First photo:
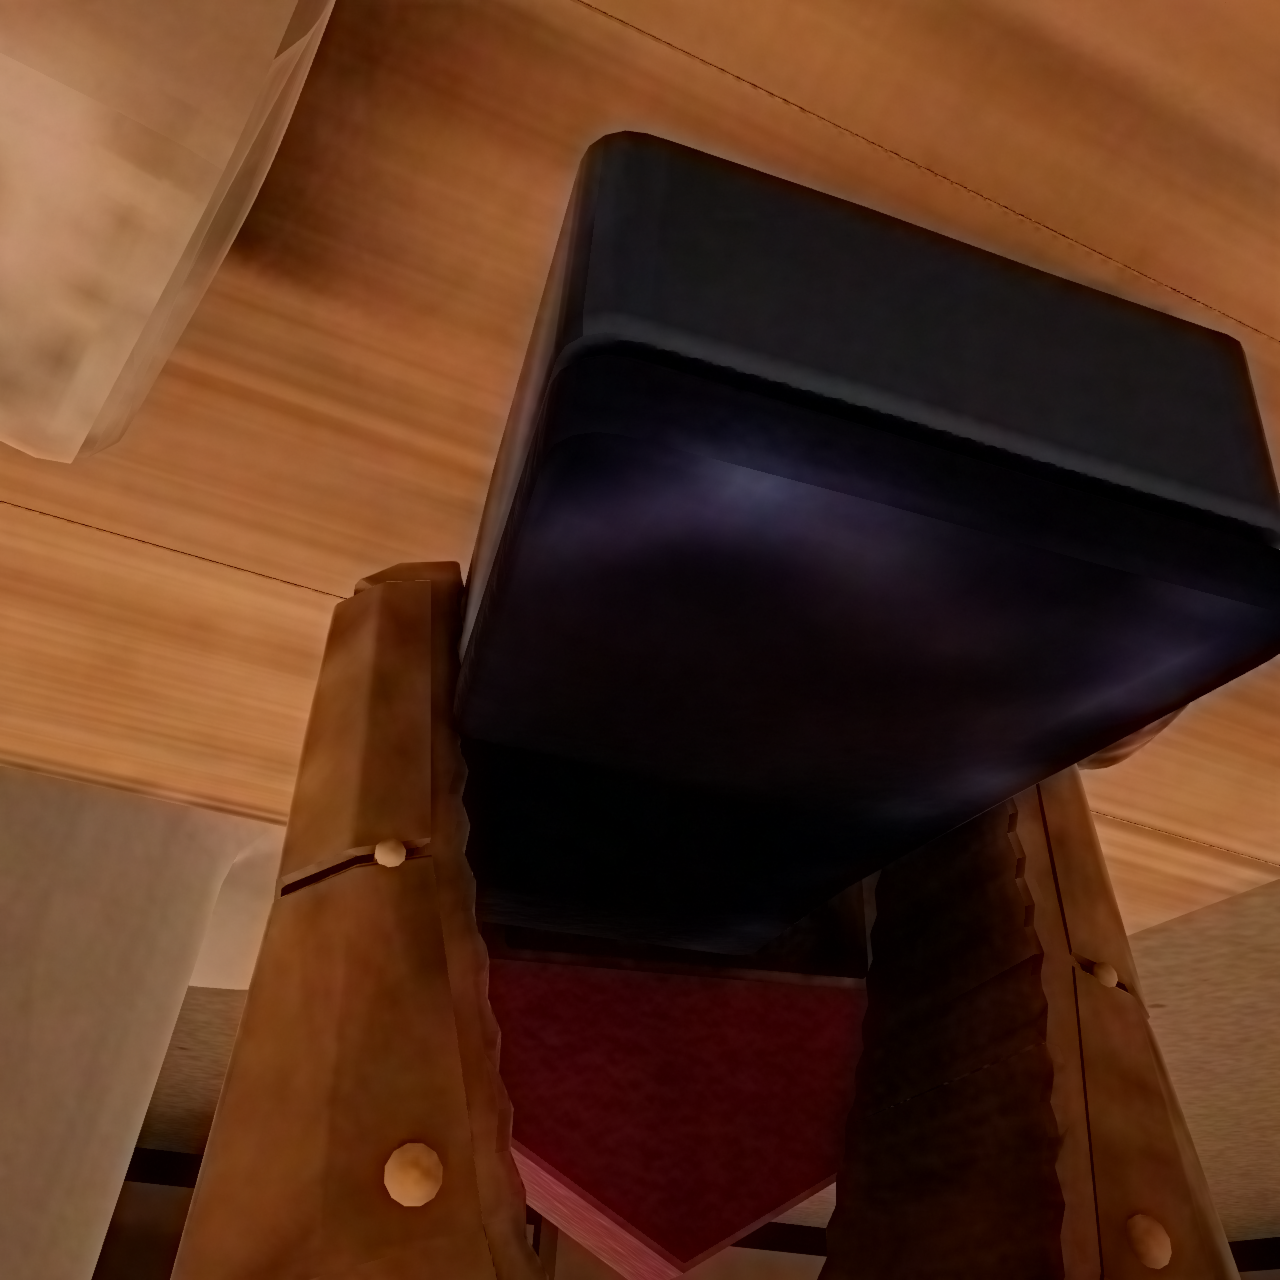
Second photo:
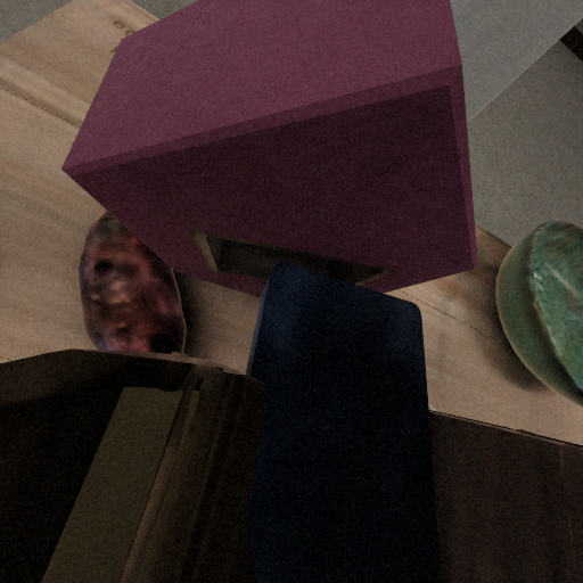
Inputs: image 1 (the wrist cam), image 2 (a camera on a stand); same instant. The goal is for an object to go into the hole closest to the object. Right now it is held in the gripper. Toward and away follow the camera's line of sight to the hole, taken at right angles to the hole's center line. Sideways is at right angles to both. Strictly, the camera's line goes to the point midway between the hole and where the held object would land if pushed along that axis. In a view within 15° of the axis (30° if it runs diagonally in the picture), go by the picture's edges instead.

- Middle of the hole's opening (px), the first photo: x=690, y=869
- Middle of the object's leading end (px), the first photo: x=588, y=849
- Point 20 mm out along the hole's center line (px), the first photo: x=713, y=822
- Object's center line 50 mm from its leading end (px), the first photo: x=677, y=740
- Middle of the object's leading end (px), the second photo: x=334, y=294
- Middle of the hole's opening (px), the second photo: x=292, y=270
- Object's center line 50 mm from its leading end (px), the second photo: x=318, y=434
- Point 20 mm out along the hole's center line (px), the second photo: x=288, y=319
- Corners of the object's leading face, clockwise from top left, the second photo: x=278, y=257, x=420, y=302, x=369, y=316, x=265, y=286
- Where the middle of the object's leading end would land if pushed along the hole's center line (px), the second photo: x=335, y=277
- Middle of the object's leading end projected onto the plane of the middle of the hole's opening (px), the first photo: x=583, y=866

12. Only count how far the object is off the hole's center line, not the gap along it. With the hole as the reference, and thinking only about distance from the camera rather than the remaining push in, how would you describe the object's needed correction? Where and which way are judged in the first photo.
Further from the camera

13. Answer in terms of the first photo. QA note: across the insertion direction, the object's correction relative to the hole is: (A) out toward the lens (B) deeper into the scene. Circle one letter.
B

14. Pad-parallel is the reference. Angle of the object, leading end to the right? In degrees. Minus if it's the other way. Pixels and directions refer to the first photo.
0

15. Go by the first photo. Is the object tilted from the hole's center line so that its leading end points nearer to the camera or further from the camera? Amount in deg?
Further, 3°

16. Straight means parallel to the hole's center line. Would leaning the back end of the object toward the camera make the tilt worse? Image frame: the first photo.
Yes

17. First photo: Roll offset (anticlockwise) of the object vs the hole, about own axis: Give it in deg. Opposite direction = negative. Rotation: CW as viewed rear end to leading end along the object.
0

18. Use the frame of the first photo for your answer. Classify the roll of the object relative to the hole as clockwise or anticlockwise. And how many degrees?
0°

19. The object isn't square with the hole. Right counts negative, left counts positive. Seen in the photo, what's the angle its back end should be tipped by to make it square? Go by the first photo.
9°

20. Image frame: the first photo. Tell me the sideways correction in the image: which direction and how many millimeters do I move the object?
Right, 17.6 mm

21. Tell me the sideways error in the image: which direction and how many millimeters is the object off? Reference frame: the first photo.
Left, 17.6 mm
